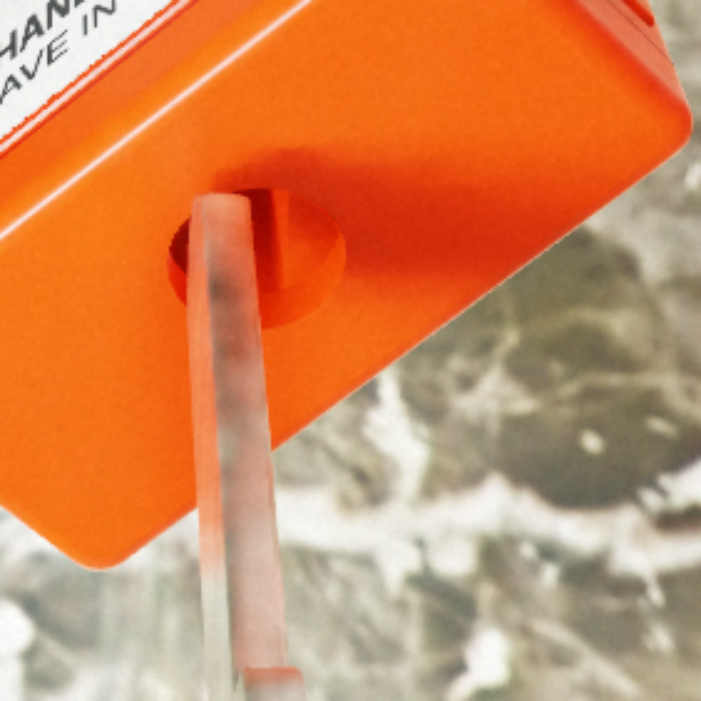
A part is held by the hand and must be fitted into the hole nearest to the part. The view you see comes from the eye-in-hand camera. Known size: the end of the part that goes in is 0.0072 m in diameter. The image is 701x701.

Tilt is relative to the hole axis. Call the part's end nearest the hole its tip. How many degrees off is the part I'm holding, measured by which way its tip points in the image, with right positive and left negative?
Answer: 2°

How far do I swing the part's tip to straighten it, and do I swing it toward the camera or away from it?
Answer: 4°, away from the camera

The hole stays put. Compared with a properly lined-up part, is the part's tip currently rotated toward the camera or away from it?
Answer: The tip is rotated 4° toward the camera.

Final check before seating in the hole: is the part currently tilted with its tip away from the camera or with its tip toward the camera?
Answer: It is tilted with its tip 4° toward the camera.

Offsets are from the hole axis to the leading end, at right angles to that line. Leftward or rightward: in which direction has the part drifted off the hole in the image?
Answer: Leftward

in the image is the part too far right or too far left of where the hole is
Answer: too far left

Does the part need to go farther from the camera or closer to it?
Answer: Farther from the camera, by 3.8 mm.

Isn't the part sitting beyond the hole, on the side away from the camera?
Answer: No
